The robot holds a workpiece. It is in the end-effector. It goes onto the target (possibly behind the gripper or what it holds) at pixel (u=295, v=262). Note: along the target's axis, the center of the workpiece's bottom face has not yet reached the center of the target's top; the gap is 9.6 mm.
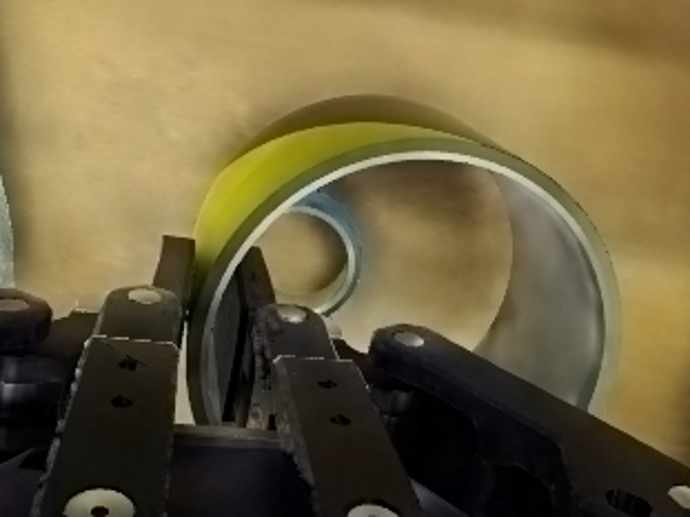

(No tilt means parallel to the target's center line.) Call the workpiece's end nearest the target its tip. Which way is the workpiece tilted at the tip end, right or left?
Left
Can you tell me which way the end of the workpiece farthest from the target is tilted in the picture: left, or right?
Right
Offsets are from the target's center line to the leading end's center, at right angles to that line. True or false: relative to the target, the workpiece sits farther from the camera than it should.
False
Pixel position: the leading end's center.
(364, 263)
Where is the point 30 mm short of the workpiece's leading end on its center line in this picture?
(389, 310)
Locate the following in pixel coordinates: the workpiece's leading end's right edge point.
(525, 267)
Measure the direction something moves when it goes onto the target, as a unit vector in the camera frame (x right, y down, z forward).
[-0.01, -0.19, 0.98]
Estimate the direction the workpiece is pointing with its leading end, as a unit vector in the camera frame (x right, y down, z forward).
[-0.18, -0.20, 0.96]
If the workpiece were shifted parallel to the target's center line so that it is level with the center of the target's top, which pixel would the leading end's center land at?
(364, 251)
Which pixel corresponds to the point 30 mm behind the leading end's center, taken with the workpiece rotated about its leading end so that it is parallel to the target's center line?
(366, 309)
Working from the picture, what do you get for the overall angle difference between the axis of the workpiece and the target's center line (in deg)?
9.9°
